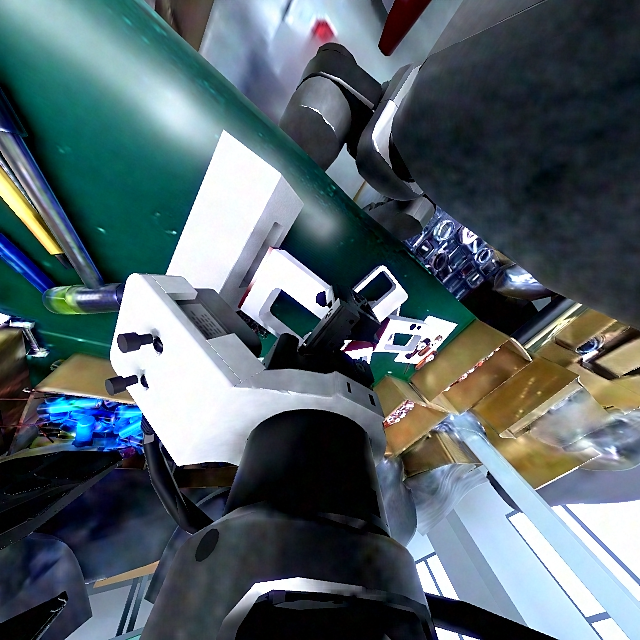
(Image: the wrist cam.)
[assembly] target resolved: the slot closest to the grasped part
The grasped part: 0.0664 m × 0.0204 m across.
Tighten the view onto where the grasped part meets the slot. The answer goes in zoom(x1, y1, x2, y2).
zoom(190, 170, 390, 370)
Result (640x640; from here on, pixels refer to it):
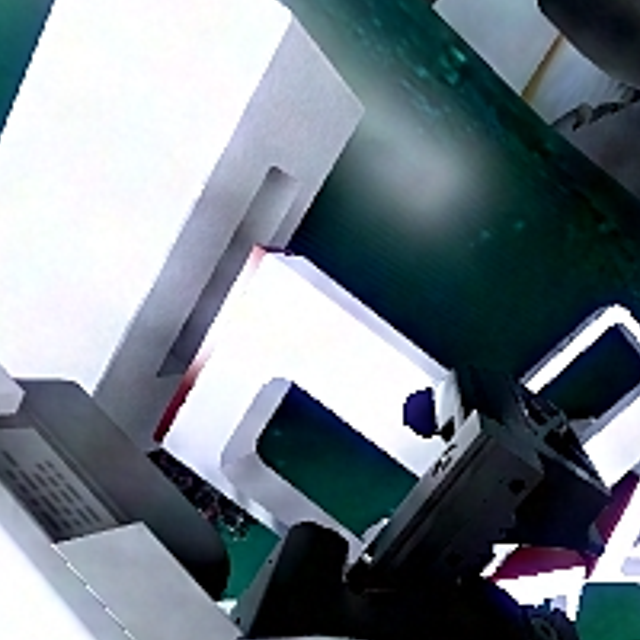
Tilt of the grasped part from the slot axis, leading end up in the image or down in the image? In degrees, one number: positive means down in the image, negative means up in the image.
-1
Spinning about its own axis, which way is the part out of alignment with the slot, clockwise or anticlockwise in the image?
It's out anticlockwise.
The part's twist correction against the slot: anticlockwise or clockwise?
The twist correction is clockwise.
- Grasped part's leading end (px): [219, 345]
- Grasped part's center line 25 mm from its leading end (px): [286, 399]
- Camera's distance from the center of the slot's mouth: 19.4 cm
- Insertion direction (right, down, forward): [-0.79, -0.61, 0.00]
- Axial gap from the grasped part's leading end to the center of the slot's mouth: 0.0102 m
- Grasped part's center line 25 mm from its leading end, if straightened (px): [287, 397]
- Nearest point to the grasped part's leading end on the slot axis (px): [256, 302]
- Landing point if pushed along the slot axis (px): [190, 323]
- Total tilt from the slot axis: 1°
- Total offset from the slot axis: 0.0169 m
